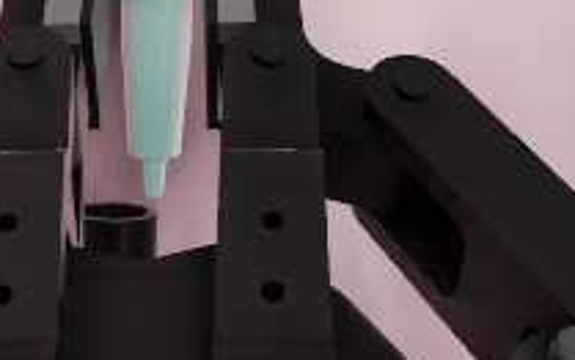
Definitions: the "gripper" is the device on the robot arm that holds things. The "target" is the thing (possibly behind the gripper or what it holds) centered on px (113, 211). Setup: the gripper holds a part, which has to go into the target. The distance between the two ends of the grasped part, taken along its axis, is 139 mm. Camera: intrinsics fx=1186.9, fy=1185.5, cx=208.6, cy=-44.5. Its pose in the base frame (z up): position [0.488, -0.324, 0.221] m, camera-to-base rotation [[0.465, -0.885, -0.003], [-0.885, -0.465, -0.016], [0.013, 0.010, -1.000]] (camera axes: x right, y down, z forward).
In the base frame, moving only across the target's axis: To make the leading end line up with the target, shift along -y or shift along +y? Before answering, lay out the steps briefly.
Move right ≈ -7.0 mm, along [0.44, -0.90, -0.04]
Move farther from the camera ≈ 4.9 mm, along [-0.02, 0.04, -1.00]
y: -7.0 × -0.9 + 4.9 × 0.04 = 6.5 mm
Answer: +y
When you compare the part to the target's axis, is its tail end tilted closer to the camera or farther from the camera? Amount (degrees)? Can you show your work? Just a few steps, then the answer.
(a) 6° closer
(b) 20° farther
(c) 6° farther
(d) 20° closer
If it were straight, the part would be seen about 78° from end-on
It's seen about 72° from end-on
Its tail end leans 78 - 72 = 6° closer to the camera, so its leading end points farther from the camera
Answer: a
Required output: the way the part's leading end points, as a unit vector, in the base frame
[-0.89, -0.44, -0.10]
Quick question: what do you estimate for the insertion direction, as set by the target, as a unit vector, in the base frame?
[-0.90, -0.44, 0.00]
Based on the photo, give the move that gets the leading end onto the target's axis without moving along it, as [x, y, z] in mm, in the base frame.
[-3.1, 6.5, -4.6]
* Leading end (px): [153, 197]
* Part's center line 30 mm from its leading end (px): [156, 28]
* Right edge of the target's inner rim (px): [147, 211]
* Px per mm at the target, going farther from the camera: 1.3
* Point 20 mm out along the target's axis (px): [117, 99]
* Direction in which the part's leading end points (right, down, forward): [-0.02, 0.99, 0.11]
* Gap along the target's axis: 3.6 mm
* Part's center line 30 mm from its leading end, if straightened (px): [158, 26]
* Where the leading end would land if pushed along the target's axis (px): [152, 218]
